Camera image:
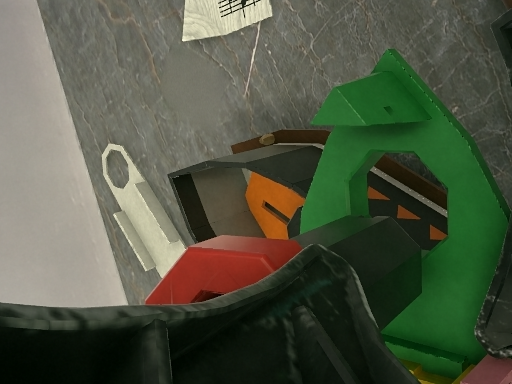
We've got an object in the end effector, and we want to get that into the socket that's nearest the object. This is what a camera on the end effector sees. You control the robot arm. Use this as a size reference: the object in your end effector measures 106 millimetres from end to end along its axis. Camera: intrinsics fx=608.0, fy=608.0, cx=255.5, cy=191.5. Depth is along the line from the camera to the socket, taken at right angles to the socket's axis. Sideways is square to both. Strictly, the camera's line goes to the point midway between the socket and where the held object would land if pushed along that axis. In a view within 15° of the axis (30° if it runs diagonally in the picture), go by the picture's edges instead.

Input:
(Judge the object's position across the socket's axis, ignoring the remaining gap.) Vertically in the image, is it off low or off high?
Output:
Low
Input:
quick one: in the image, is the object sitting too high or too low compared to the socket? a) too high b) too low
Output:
b
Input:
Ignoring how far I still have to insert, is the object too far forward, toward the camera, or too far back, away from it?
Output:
It's too far back.
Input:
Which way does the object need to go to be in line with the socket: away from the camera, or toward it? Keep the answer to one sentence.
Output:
It needs to go toward the camera.
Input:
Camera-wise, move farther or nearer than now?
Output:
Nearer
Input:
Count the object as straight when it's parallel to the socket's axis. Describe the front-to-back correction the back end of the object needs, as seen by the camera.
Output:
Leaning away from the camera
